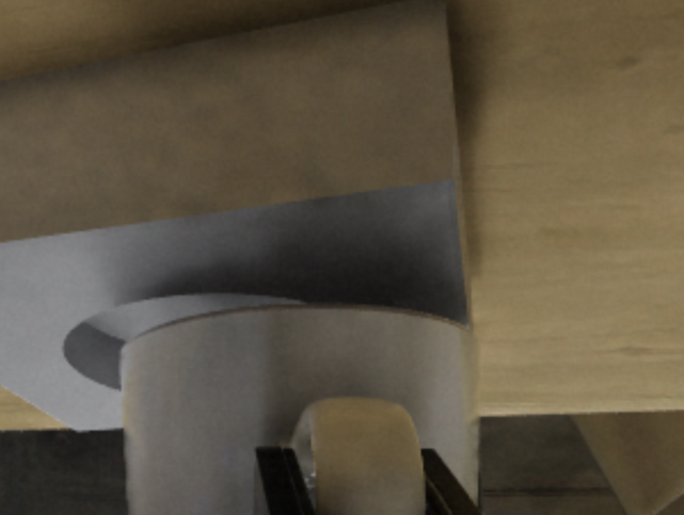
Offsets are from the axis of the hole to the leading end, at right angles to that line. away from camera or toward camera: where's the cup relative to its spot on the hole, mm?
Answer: toward camera, 27.3 mm
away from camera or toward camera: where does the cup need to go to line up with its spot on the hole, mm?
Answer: away from camera, 27.3 mm
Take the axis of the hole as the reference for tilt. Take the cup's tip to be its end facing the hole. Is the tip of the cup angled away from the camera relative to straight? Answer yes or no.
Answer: no
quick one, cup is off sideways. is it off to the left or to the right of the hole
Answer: to the right
